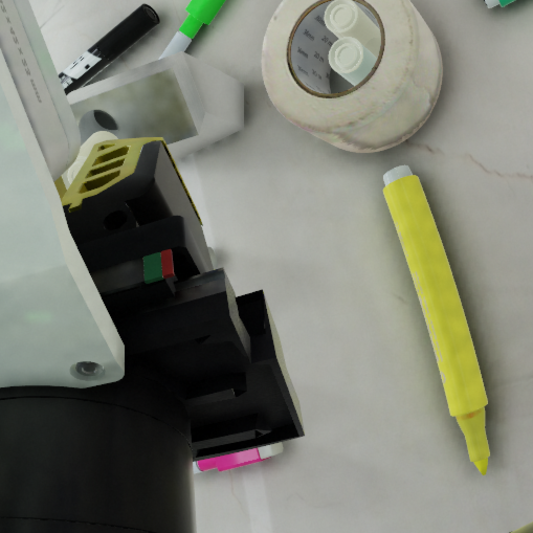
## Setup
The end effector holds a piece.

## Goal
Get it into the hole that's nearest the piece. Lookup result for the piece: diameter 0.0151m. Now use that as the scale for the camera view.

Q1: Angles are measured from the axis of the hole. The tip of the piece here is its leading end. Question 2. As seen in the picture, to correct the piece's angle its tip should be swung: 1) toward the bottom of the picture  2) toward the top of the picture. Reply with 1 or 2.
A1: 2
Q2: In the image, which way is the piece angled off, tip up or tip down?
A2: Tip down
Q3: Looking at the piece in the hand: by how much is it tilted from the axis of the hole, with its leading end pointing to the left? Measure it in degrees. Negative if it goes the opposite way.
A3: 3
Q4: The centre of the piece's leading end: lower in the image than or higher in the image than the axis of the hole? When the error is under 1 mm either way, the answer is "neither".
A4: lower
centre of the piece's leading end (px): (103, 149)
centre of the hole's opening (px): (98, 129)
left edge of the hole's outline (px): (77, 128)
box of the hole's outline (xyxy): [78, 109, 118, 149]
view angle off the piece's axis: 17°
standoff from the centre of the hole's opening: 7.7 mm
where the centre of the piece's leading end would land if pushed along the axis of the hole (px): (108, 142)
